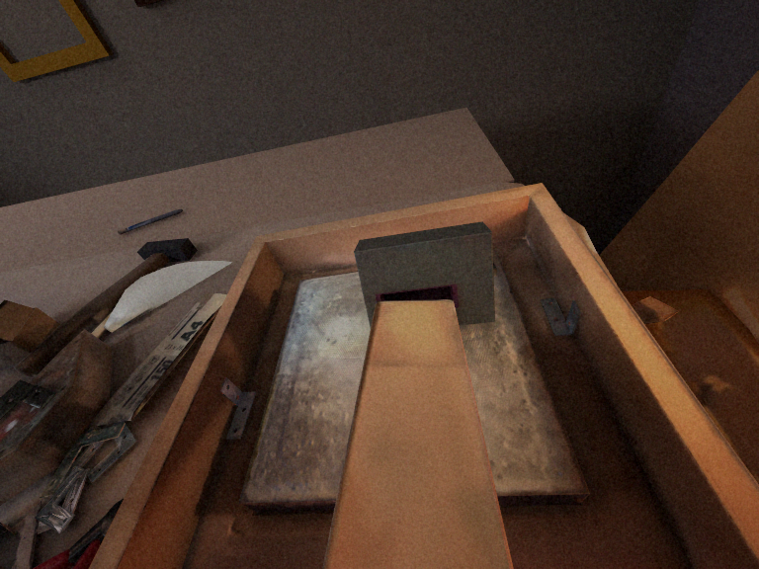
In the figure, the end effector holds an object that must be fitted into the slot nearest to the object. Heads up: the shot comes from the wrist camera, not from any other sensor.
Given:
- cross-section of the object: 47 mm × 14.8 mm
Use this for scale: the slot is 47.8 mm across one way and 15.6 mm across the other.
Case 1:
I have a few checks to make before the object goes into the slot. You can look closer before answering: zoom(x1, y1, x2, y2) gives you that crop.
zoom(300, 179, 690, 569)
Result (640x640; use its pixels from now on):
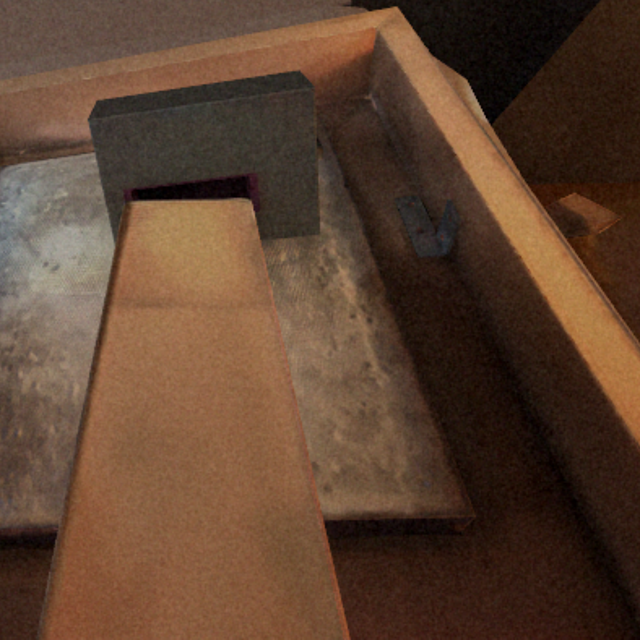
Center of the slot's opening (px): (191, 200)
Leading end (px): (187, 215)
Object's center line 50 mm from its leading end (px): (189, 298)
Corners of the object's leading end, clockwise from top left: (124, 198), (250, 196), (249, 231), (126, 232)
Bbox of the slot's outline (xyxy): [130, 175, 252, 223]
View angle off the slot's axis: 27°
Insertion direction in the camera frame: [0.08, -0.41, 0.91]
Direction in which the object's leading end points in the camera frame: [0.08, -0.41, 0.91]
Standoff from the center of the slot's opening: 15.4 mm
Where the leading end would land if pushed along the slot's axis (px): (186, 197)

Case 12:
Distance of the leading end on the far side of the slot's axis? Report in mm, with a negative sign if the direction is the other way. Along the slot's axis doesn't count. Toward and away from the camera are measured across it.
-1.6

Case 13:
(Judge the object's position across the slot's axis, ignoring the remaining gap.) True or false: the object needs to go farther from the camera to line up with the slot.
True

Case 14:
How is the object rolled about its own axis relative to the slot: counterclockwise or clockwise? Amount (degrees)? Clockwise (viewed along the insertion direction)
Clockwise, 6°

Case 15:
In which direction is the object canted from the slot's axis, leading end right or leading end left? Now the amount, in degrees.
0°

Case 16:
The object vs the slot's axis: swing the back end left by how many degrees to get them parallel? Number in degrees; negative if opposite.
0
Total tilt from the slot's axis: 1°
